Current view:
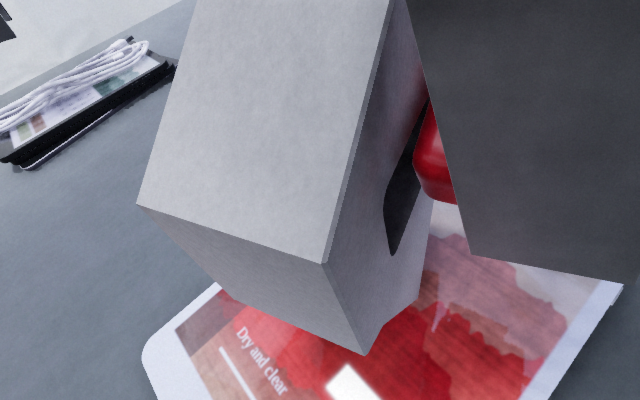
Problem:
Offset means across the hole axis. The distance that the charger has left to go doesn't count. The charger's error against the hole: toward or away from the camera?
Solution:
Toward

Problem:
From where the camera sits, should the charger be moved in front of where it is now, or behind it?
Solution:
behind

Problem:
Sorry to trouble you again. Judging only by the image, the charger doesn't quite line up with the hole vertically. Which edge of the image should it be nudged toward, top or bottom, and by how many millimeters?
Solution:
Bottom, 15 mm
